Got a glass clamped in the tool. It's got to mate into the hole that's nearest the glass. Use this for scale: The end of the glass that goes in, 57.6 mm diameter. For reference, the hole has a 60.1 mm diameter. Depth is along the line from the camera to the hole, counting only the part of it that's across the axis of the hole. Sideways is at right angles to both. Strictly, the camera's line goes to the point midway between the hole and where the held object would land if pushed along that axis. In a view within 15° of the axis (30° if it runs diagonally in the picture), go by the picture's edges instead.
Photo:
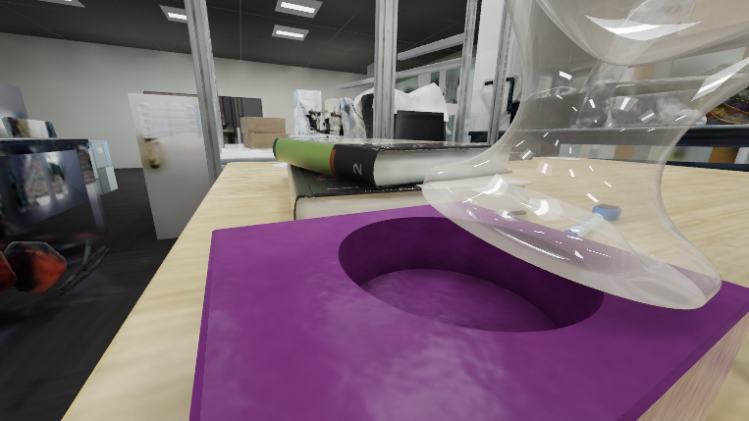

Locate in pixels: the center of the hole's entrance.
(455, 251)
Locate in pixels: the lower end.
(536, 224)
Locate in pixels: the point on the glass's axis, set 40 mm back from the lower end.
(632, 37)
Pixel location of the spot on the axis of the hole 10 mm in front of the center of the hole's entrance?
(459, 214)
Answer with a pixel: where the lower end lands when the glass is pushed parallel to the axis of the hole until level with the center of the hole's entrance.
(529, 257)
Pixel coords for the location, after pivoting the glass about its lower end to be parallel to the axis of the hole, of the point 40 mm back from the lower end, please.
(574, 35)
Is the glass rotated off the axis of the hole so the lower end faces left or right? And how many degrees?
left, 14°
